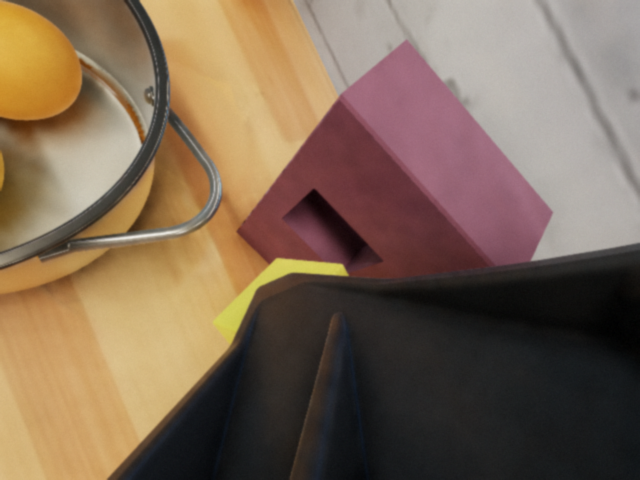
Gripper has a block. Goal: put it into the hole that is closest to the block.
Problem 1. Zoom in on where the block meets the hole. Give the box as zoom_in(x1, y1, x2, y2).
zoom_in(160, 60, 520, 420)
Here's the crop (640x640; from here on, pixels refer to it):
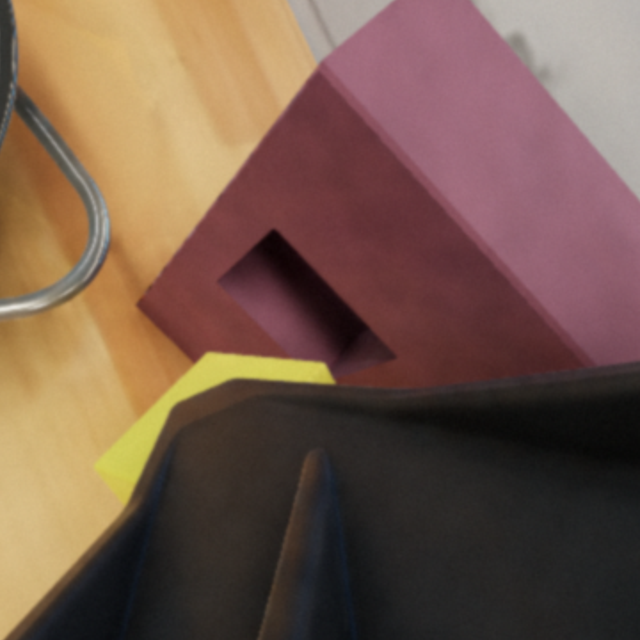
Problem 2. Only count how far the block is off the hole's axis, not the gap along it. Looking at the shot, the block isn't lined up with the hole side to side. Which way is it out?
Right
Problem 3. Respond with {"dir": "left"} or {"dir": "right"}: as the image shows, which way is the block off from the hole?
{"dir": "right"}
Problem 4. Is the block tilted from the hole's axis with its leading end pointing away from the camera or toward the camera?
Away
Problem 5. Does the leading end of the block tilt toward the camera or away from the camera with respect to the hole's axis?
Away
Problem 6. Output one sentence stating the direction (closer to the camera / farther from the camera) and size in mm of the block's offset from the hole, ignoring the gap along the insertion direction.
The block is 7.6 mm closer to the camera.
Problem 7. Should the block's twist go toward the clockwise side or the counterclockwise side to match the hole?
counterclockwise
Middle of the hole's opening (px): (298, 316)
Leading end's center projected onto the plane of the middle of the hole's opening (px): (359, 342)
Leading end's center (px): (297, 419)
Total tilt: 6°
